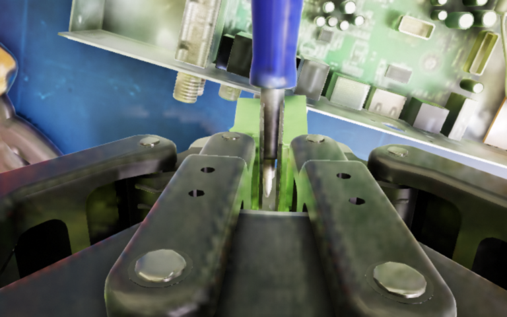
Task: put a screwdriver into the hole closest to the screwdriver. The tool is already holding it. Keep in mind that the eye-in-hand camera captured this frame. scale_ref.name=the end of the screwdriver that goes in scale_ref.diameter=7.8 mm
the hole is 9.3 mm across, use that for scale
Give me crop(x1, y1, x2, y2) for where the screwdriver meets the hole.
crop(200, 120, 320, 240)
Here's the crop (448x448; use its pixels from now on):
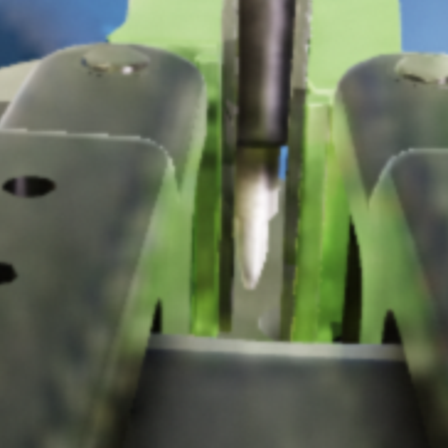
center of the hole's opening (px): (310, 325)
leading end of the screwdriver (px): (249, 287)
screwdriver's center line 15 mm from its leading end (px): (257, 130)
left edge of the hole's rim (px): (258, 322)
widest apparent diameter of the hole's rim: 104 px
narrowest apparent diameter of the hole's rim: 46 px
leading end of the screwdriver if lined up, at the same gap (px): (310, 314)
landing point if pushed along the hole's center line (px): (249, 297)
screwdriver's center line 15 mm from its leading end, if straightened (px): (257, 135)
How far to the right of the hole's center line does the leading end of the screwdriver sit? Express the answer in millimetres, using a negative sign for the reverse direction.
-6
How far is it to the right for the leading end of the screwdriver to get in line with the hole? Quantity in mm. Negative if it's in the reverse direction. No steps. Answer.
6
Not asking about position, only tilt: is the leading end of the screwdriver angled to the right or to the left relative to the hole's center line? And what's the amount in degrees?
0°
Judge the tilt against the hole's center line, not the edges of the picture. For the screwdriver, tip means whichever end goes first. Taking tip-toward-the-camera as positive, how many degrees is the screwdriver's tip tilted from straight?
7 degrees
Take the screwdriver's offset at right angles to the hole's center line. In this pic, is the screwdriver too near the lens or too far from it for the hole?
Too far
